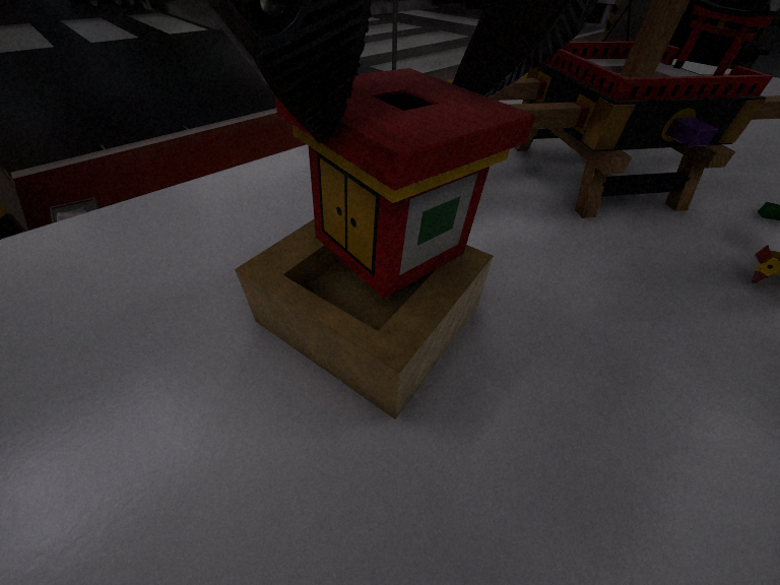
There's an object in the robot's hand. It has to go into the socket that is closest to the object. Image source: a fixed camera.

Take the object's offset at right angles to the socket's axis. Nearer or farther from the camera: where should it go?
nearer
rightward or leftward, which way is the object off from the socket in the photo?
rightward
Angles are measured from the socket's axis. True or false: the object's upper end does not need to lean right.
true
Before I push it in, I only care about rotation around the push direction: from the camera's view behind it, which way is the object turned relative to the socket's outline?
Clockwise
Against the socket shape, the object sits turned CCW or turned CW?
CW
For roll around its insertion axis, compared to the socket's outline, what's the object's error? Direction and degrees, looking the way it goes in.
Clockwise 14°
